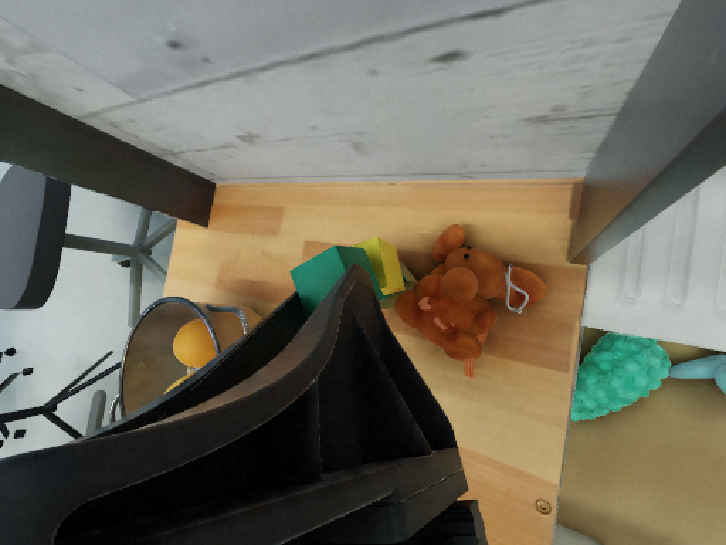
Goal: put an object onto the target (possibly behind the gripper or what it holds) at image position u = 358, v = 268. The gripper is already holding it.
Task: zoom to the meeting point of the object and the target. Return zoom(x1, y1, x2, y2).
zoom(260, 200, 440, 380)
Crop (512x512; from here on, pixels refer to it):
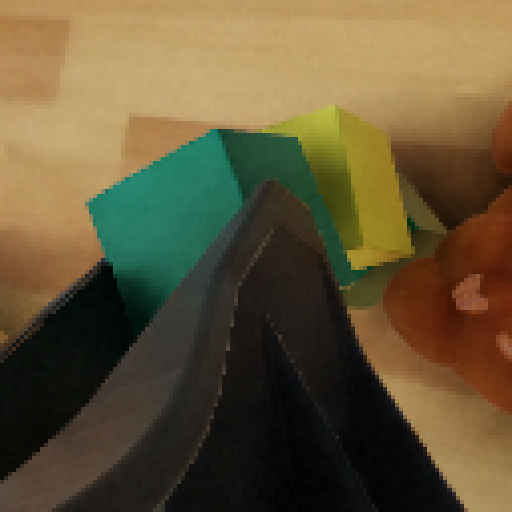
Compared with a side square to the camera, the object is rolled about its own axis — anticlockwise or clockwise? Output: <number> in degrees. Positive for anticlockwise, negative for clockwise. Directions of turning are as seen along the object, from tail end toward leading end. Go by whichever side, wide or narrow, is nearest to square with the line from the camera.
16
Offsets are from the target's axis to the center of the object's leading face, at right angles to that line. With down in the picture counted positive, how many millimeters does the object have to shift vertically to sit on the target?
-9.0 mm
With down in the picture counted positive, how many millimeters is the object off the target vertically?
9.0 mm
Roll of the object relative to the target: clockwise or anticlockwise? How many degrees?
Anticlockwise, 9°
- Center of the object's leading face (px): [265, 238]
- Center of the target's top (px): [281, 193]
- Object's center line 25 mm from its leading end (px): [192, 248]
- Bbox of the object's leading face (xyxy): [180, 134, 359, 336]
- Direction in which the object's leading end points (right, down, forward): [0.44, -0.03, 0.90]
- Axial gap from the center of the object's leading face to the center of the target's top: 3.9 mm
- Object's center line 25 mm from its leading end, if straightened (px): [191, 226]
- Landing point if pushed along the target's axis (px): [274, 239]
